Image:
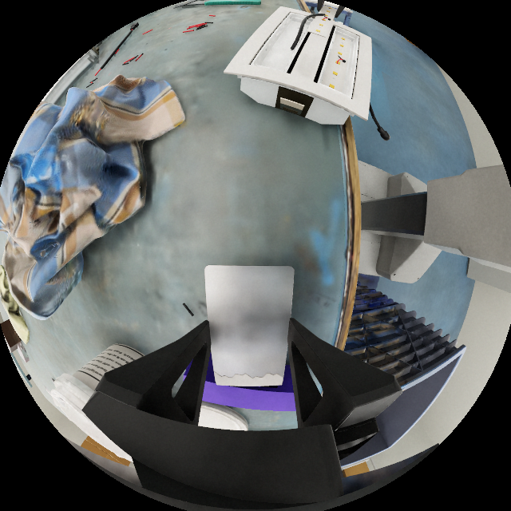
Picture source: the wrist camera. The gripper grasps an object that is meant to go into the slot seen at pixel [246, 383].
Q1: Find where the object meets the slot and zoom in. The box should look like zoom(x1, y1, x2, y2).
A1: zoom(130, 210, 360, 440)
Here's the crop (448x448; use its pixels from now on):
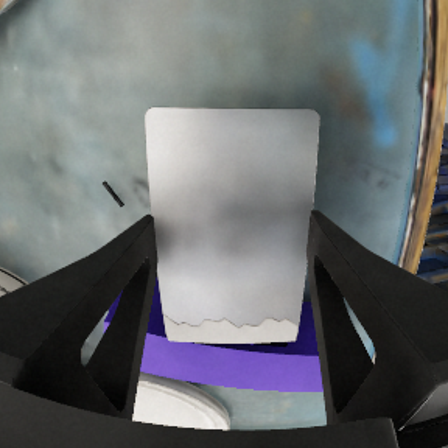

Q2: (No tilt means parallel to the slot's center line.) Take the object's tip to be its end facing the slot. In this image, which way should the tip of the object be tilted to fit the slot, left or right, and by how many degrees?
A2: Left, 13 degrees

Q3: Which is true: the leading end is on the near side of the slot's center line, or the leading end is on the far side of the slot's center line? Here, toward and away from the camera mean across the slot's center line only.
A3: Near side

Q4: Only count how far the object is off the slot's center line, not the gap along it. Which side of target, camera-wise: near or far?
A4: Near.

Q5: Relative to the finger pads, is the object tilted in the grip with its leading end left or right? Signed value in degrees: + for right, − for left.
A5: 0

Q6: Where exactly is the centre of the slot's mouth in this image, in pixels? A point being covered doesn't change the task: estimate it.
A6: (227, 338)

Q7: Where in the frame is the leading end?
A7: (231, 342)

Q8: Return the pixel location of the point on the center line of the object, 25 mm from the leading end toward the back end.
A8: (231, 297)

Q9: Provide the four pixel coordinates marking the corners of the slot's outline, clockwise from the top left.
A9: (166, 323), (287, 341), (288, 347), (164, 329)

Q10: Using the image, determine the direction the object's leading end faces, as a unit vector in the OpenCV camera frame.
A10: [-0.02, 0.99, 0.13]

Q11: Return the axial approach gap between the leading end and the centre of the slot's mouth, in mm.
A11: 7

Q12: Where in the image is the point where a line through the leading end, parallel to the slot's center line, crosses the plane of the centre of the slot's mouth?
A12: (228, 352)

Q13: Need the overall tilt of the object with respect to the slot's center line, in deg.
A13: 13
